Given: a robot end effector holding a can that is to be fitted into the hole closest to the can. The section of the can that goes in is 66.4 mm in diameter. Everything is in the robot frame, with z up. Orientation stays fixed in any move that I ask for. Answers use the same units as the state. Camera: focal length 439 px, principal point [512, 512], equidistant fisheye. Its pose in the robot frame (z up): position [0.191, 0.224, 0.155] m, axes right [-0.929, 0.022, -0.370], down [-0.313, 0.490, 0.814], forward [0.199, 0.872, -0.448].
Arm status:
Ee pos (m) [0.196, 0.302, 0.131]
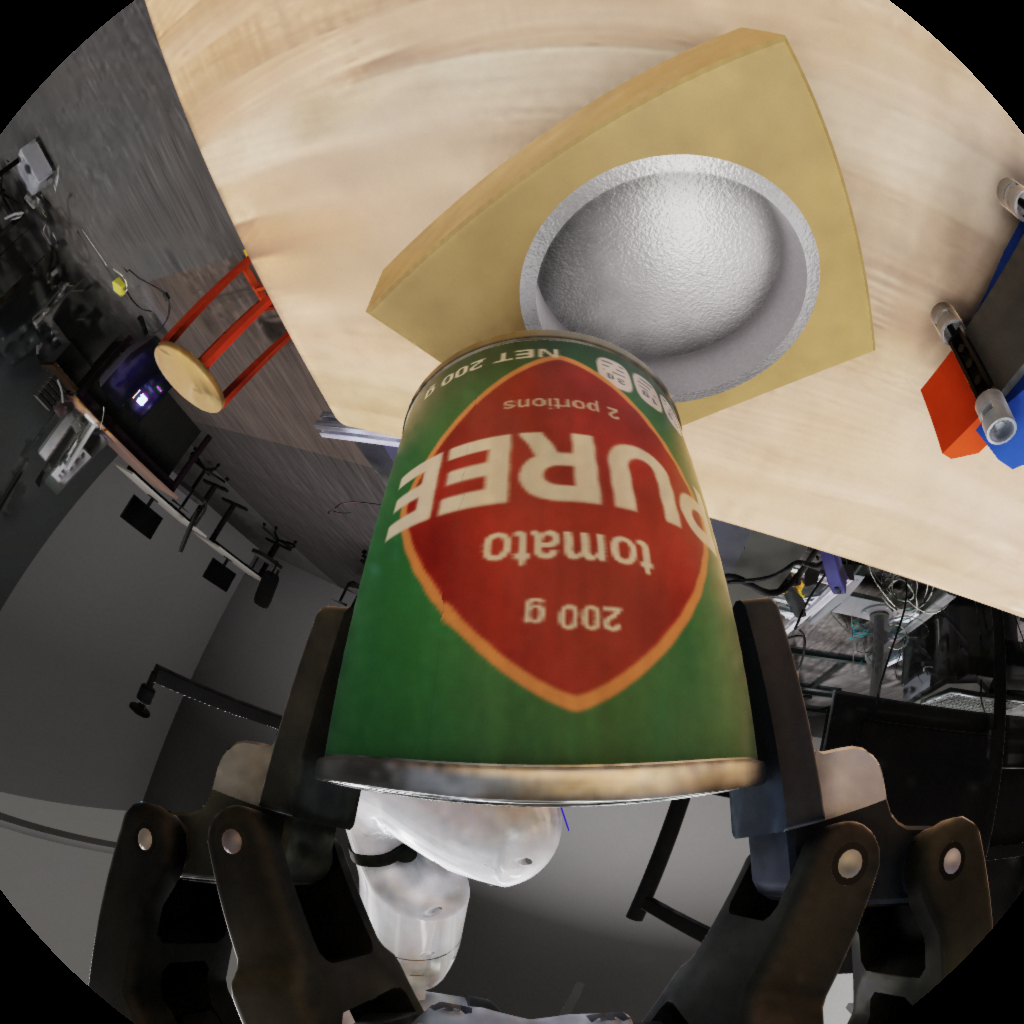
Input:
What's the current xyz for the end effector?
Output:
[0.196, 0.302, 0.131]
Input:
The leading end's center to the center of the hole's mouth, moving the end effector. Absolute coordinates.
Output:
[0.175, 0.275, 0.094]
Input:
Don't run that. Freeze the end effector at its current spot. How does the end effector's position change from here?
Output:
[0.000, 0.000, 0.000]
